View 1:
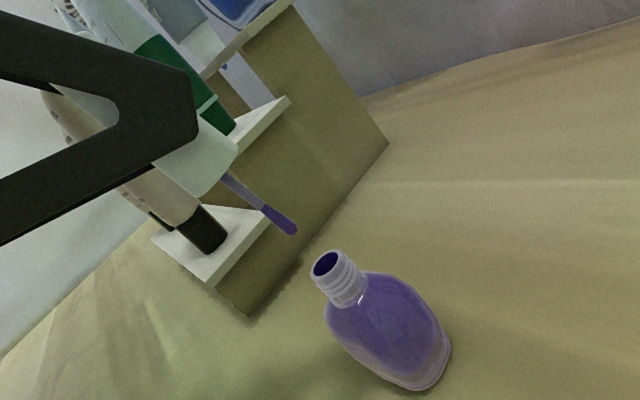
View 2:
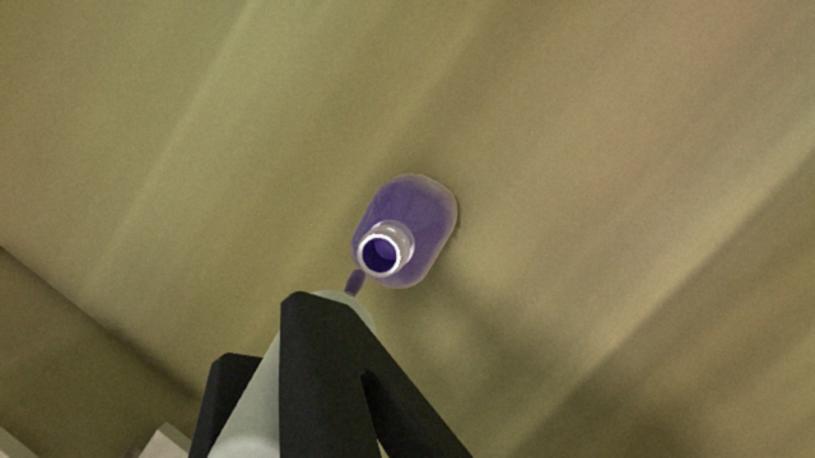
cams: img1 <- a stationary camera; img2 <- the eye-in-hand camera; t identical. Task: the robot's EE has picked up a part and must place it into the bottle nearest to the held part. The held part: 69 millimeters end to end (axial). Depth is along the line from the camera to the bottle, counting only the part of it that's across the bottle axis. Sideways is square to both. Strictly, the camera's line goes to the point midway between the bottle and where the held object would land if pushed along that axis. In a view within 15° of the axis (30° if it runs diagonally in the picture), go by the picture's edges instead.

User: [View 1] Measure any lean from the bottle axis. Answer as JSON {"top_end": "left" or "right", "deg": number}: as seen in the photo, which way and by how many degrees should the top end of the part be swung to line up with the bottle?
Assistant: {"top_end": "right", "deg": 8}
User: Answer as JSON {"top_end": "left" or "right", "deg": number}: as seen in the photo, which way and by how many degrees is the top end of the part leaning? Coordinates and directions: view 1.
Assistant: {"top_end": "left", "deg": 8}
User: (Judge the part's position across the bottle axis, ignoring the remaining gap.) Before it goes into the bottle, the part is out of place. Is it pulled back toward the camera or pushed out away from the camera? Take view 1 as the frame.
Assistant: Pushed out
